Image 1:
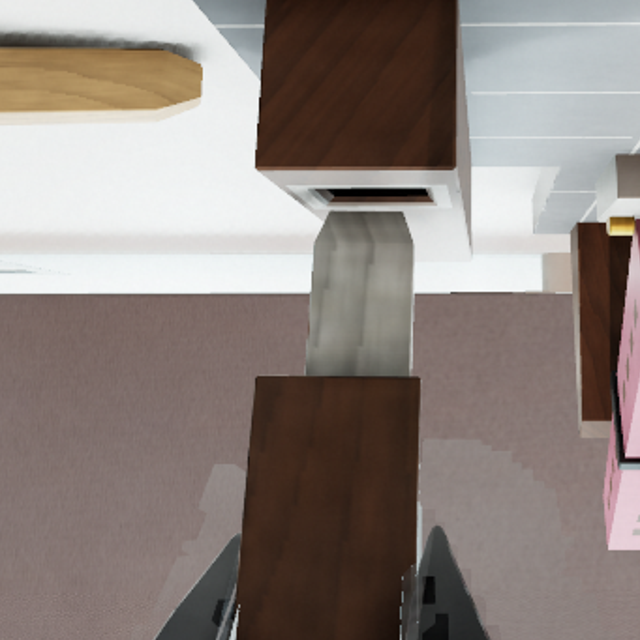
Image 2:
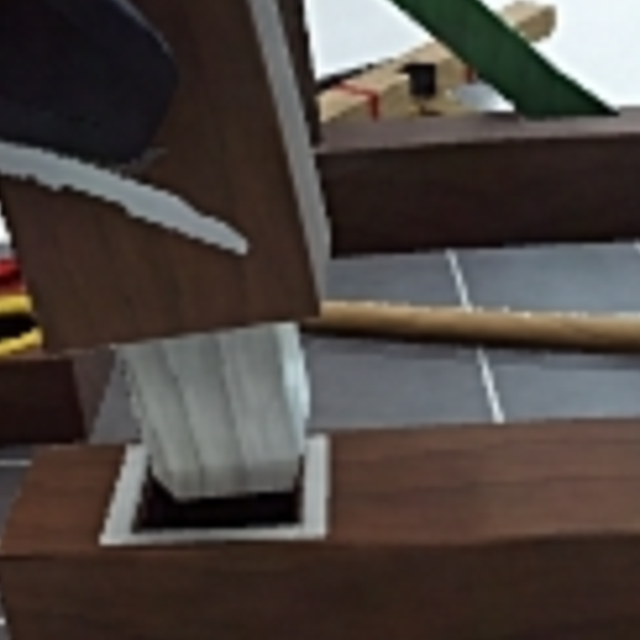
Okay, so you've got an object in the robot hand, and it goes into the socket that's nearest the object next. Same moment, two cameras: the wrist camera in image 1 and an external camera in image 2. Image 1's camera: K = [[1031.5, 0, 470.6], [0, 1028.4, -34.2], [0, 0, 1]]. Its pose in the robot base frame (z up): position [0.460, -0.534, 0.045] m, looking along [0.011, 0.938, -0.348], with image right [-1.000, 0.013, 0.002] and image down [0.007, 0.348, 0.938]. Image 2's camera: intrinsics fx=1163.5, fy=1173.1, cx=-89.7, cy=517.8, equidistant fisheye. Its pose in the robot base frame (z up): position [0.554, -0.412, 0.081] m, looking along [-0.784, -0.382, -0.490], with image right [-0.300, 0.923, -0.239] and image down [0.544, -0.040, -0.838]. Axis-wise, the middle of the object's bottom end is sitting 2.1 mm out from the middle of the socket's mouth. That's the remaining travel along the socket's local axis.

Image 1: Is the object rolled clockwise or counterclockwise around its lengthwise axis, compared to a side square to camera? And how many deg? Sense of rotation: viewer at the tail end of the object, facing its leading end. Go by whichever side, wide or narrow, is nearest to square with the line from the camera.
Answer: Counterclockwise, 3°
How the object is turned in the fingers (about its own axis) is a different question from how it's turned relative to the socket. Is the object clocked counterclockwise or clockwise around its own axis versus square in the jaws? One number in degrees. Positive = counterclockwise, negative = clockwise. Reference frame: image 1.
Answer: -1
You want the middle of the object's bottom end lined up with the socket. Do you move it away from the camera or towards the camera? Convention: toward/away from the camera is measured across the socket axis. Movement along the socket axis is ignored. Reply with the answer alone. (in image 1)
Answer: Towards
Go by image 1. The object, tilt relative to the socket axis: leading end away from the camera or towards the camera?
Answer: Away
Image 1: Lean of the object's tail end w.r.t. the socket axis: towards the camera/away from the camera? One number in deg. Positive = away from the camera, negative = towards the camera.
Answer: -5
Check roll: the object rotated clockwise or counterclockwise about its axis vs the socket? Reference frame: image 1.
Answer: Clockwise
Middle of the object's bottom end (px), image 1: x=368, y=220
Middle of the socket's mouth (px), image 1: x=375, y=197
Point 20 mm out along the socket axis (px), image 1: x=369, y=404
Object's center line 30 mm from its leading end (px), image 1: x=352, y=544
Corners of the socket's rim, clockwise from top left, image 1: x=311, y=188, x=426, y=188, x=432, y=205, x=330, y=206
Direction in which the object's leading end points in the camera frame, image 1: [0.01, -0.90, 0.43]
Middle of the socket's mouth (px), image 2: x=219, y=487
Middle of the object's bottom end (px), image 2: x=240, y=469
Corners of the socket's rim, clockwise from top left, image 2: x=150, y=457, x=300, y=449, x=297, y=522, x=131, y=529
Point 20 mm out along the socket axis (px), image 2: x=188, y=259
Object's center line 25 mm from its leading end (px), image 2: x=168, y=174
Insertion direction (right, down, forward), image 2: [0.24, 0.84, 0.49]
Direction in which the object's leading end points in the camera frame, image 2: [0.32, 0.83, 0.46]
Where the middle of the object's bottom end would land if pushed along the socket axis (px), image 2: x=243, y=492
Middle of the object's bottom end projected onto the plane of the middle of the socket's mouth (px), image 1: x=369, y=200
